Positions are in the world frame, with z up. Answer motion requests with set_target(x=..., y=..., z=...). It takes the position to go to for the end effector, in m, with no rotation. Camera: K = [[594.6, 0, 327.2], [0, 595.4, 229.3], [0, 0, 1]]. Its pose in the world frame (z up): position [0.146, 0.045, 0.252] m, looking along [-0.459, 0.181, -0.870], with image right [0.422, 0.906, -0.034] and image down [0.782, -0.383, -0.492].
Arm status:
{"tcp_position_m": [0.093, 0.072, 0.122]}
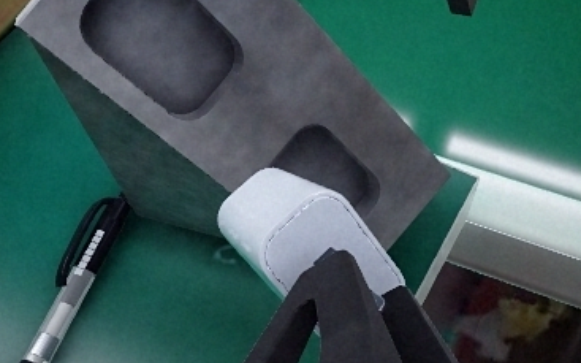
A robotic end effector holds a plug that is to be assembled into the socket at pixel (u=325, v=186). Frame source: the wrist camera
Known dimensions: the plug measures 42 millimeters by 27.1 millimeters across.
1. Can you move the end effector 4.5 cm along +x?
set_target(x=0.138, y=0.072, z=0.122)
